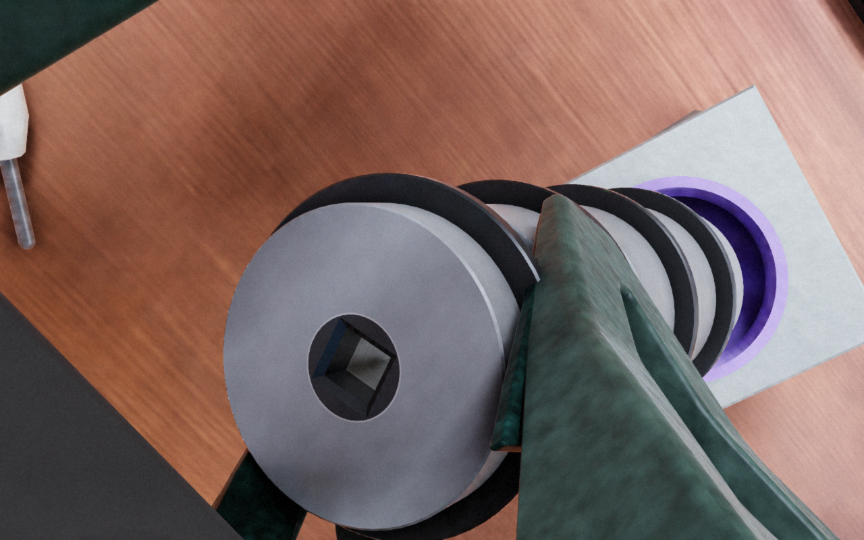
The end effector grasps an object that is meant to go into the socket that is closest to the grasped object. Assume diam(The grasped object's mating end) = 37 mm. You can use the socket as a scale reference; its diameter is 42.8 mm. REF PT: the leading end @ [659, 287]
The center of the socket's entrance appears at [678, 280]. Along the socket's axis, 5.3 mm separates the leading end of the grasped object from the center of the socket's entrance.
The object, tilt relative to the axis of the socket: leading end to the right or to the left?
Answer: right
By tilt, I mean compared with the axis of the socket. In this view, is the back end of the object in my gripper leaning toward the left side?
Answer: Yes
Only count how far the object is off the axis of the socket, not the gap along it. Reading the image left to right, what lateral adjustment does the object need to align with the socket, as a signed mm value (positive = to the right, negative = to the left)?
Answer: +4.3 mm
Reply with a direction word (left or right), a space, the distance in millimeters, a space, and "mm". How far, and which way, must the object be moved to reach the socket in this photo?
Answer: right 4.3 mm
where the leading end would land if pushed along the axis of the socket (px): [659, 287]
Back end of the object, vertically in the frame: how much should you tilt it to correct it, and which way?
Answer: 4°, up
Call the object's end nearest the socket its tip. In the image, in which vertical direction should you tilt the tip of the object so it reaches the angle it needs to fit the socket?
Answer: Down
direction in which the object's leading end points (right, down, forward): [0.46, -0.05, 0.89]
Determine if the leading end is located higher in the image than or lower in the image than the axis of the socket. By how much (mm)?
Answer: lower, 1.6 mm
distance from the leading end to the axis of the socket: 4.6 mm
